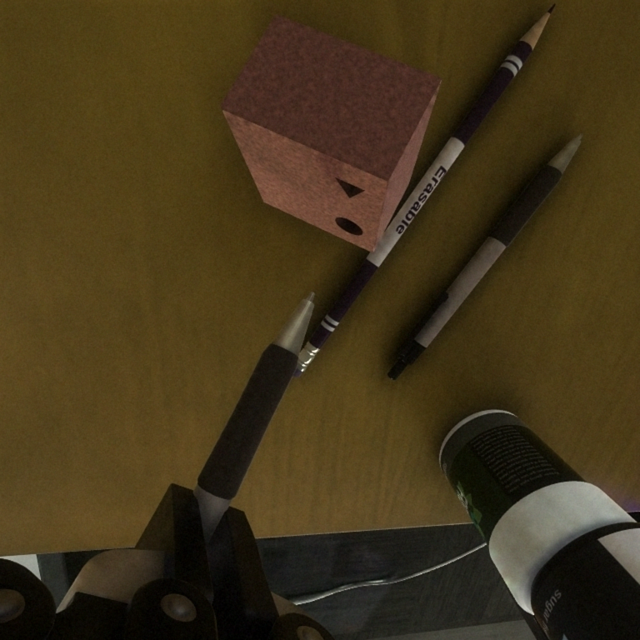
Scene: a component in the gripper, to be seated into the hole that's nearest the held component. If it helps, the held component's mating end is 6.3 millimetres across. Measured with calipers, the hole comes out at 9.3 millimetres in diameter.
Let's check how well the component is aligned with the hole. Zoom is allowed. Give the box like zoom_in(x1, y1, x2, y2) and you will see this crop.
zoom_in(220, 170, 470, 420)
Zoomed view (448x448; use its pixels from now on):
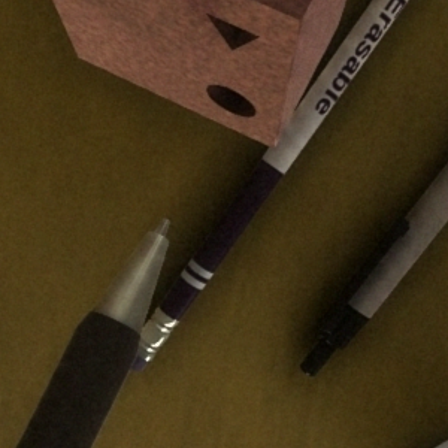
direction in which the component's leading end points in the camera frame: [0.41, -0.87, 0.27]
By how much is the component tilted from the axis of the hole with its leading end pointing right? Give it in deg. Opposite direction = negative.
-2
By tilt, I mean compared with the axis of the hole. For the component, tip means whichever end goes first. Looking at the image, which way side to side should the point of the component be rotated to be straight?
Right
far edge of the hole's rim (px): (226, 110)
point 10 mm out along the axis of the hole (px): (203, 152)
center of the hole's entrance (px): (231, 101)
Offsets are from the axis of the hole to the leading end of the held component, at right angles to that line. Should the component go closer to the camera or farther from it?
Farther
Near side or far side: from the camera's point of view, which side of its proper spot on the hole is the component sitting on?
Near side
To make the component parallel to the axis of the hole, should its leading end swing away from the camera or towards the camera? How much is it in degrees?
towards, 9 deg
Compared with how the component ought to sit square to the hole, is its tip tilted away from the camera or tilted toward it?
Away from the camera
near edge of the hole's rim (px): (236, 91)
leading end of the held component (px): (166, 220)
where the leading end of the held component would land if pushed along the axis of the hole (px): (233, 95)
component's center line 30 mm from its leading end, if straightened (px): (76, 389)
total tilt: 9 deg
